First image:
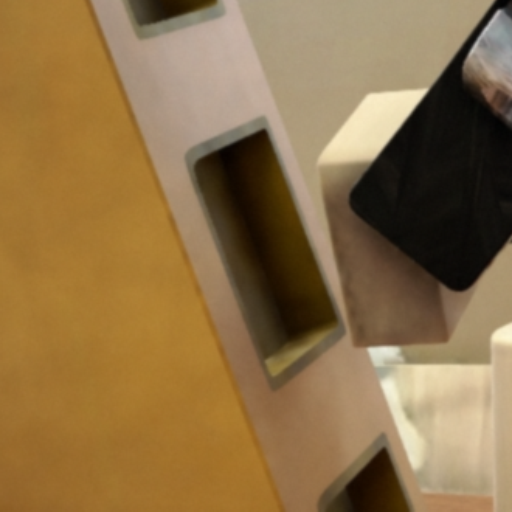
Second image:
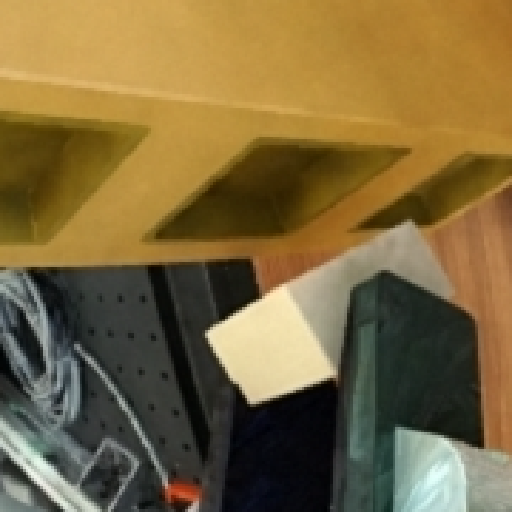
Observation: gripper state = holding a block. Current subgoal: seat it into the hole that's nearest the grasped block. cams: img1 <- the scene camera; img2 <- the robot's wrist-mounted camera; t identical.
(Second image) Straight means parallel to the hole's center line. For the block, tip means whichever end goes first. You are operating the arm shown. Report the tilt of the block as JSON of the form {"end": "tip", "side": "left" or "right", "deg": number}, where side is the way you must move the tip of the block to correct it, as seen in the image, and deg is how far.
{"end": "tip", "side": "right", "deg": 9}
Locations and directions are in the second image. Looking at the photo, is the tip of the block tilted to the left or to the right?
To the left.
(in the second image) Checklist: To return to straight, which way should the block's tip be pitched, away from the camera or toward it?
The tip should be pitched 10° away from the camera.
